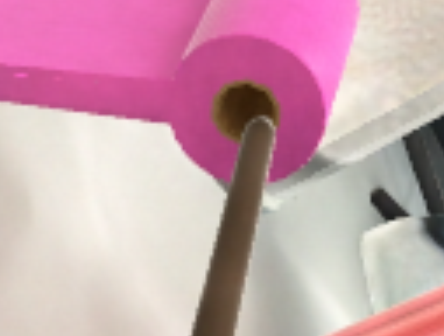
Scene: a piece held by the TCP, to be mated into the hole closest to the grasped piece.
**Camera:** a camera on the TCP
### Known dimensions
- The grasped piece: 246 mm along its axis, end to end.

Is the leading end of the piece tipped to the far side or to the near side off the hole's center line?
near side
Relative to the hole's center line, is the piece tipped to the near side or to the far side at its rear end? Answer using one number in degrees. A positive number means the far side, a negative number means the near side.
12
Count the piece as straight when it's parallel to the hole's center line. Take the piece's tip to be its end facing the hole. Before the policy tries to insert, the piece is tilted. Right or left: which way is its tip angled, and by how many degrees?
Left, 5 degrees
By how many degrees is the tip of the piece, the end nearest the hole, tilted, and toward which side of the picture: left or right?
5° to the left
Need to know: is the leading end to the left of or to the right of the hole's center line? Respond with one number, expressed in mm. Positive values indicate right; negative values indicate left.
2.5
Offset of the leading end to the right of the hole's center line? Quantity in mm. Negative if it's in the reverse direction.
2.5
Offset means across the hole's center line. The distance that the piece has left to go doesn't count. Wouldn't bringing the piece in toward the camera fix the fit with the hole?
No
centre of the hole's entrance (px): (245, 112)
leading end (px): (261, 126)
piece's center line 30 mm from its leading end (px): (225, 284)
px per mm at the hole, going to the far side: 7.0
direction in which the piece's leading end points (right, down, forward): [0.17, -0.75, 0.64]
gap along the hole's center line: 8.2 mm
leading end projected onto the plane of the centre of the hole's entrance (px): (271, 100)
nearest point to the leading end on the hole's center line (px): (235, 138)
